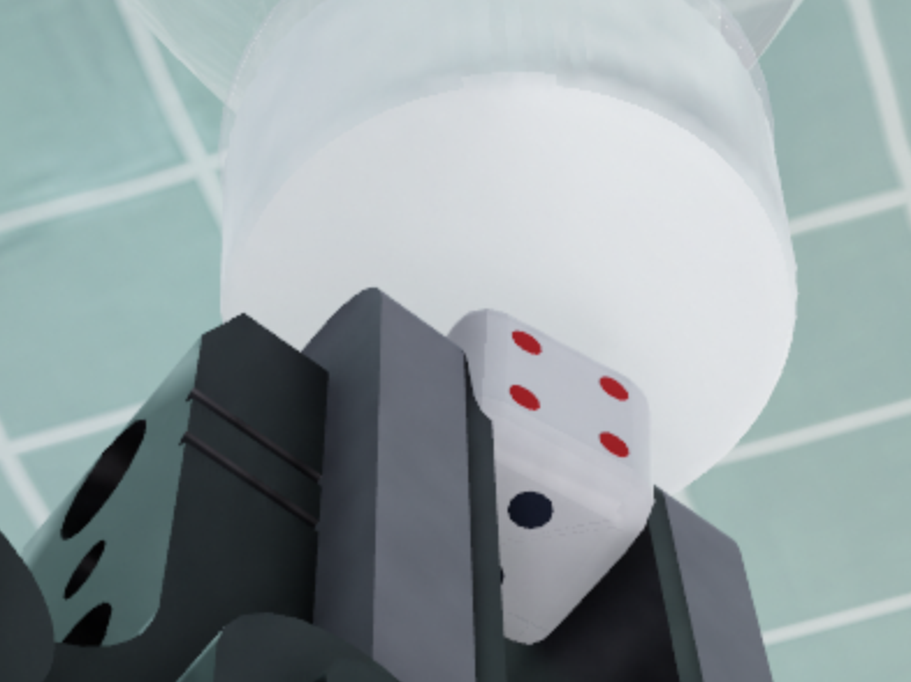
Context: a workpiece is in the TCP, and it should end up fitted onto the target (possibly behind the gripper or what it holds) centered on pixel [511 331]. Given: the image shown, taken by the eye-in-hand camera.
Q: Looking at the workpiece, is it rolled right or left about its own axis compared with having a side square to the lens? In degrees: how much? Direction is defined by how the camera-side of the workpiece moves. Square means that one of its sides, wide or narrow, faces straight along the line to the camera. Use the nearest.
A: Right, 28.7°
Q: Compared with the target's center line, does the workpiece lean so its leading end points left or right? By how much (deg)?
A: Right, 3.9°
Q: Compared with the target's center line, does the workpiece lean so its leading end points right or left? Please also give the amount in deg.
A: Right, 3.9°
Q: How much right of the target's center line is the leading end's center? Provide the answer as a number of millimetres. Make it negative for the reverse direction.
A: -0.3
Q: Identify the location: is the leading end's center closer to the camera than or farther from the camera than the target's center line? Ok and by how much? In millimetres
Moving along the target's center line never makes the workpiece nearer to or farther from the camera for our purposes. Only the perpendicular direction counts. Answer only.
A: Farther, 2.3 mm
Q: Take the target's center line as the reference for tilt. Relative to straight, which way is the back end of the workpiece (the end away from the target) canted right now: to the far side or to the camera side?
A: Camera side
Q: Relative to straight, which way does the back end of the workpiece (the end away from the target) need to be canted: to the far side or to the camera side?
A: Far side
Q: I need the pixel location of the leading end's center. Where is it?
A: (512, 413)
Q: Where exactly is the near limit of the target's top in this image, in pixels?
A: (491, 81)
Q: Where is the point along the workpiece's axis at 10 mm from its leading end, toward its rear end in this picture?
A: (506, 526)
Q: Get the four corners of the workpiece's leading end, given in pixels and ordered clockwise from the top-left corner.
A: (474, 282), (663, 383), (548, 536), (363, 441)
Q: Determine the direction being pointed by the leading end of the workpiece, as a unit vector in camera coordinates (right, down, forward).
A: [0.03, -0.53, 0.85]
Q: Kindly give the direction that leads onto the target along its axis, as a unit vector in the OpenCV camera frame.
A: [-0.04, -0.59, 0.81]
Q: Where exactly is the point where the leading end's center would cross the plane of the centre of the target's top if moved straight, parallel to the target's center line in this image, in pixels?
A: (508, 367)
